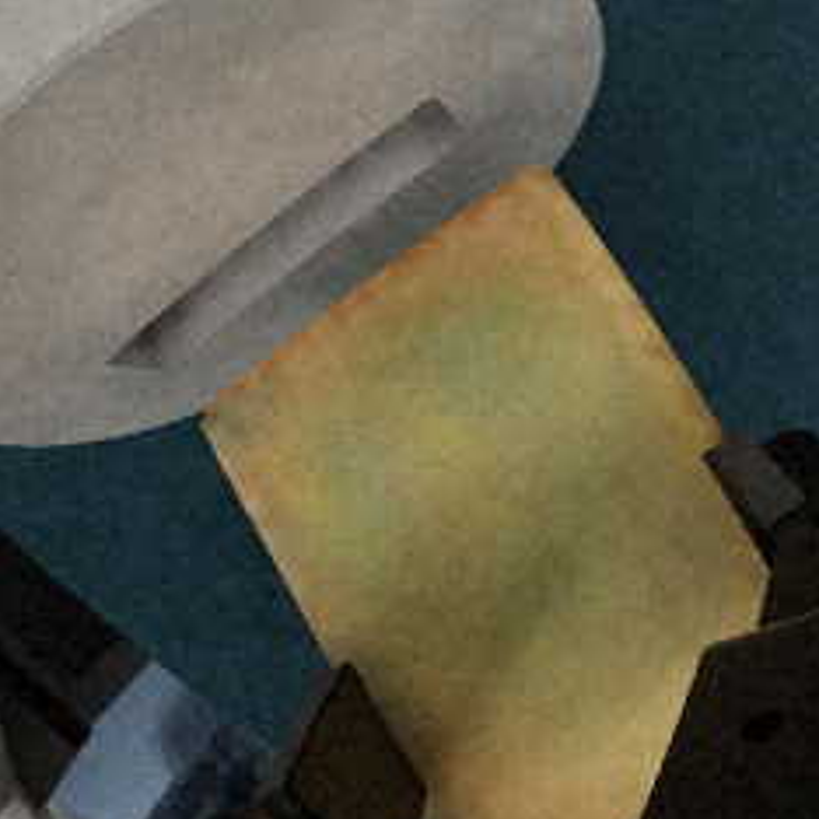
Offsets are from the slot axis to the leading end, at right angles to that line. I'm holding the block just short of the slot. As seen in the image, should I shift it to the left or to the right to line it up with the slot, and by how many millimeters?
To the left, 9.2 mm
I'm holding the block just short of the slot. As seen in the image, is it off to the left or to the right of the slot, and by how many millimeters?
To the right, 9.2 mm
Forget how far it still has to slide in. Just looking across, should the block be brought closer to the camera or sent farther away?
closer
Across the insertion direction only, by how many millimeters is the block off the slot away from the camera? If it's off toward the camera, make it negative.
+2.8 mm
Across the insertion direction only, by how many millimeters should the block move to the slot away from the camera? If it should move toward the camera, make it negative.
-2.8 mm
